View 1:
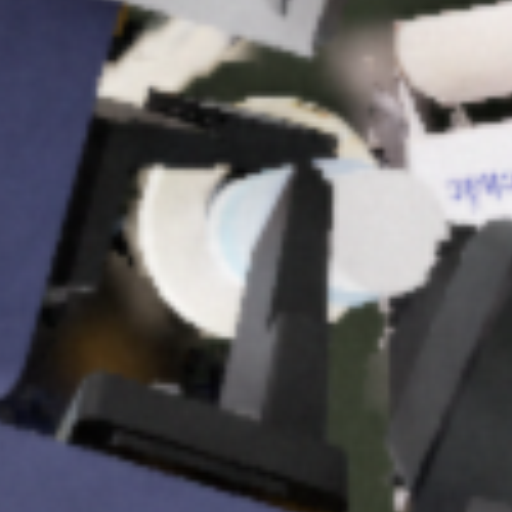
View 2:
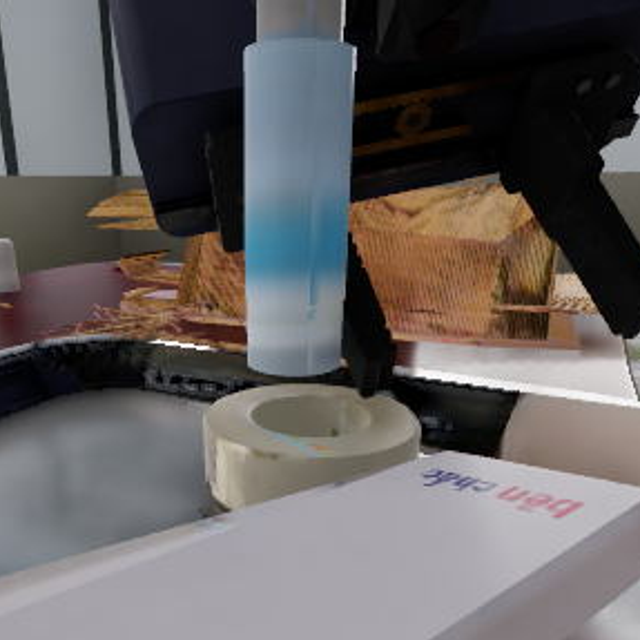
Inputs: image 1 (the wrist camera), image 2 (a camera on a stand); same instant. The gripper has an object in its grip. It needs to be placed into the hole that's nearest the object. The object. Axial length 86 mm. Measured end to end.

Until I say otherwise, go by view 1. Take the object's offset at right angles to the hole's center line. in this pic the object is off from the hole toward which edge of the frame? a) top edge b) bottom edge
b
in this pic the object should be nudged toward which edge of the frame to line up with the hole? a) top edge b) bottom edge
a
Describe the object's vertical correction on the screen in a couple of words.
Move it up
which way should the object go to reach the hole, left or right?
right
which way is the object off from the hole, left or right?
left
